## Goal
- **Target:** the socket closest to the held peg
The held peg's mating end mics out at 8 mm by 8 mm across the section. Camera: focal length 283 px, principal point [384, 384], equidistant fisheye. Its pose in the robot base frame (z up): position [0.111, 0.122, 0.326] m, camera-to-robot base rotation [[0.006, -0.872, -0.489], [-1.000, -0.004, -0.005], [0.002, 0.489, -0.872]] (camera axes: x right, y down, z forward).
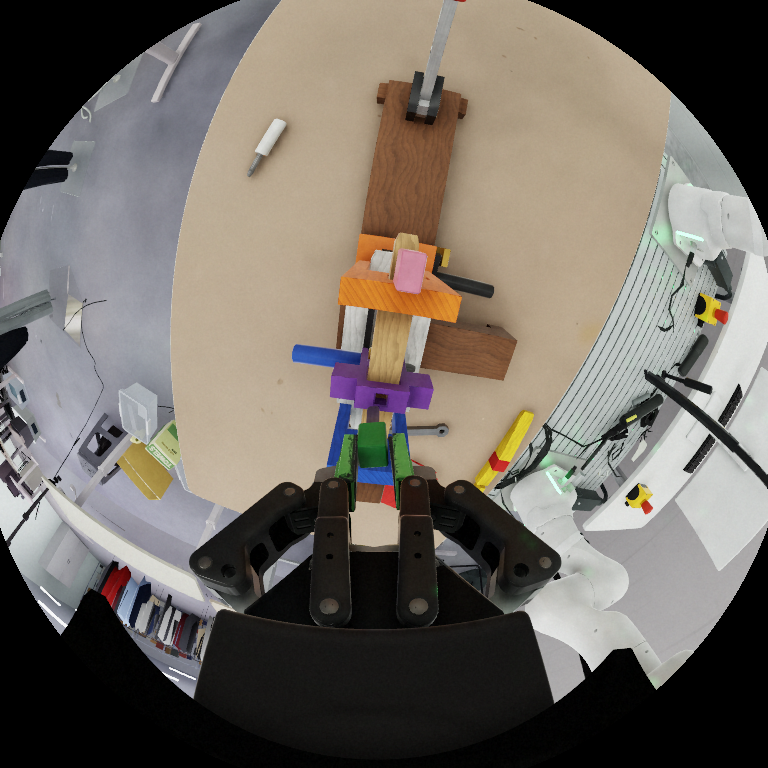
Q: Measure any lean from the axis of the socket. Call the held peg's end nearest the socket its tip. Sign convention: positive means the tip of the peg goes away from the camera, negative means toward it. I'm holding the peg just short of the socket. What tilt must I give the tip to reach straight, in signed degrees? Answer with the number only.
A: -5
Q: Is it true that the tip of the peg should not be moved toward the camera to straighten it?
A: No
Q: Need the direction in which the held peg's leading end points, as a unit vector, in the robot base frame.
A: [-0.08, 0.02, -1.00]
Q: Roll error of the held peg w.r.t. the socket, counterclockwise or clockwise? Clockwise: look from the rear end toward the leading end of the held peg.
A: counterclockwise
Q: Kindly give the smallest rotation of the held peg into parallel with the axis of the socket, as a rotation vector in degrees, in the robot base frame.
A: [-1, -5, 0]
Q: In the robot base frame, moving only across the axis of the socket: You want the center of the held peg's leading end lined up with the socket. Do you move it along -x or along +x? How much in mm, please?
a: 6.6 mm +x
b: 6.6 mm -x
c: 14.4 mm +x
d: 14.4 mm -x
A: a
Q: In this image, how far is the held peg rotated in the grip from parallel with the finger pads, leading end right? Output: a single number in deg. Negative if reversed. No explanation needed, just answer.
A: 0
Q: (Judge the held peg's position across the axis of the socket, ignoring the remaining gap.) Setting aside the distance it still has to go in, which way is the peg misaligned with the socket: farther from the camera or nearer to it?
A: Farther
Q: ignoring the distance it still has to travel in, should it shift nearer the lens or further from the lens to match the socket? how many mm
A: nearer the lens, 6.7 mm
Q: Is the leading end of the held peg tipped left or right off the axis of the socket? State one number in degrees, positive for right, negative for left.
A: -1
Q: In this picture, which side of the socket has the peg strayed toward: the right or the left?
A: It has strayed toward the left.
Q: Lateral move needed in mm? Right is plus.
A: 4.9 mm
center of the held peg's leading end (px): [373, 409]
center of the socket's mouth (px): [381, 400]
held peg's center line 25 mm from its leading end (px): [373, 429]
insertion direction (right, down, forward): [0.00, -0.49, 0.87]
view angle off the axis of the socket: 33 deg
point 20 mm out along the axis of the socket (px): [381, 417]
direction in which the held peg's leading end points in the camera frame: [-0.02, -0.42, 0.91]
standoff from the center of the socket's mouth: 1.1 mm
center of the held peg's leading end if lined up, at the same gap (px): [381, 401]
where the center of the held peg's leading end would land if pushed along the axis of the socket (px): [373, 408]
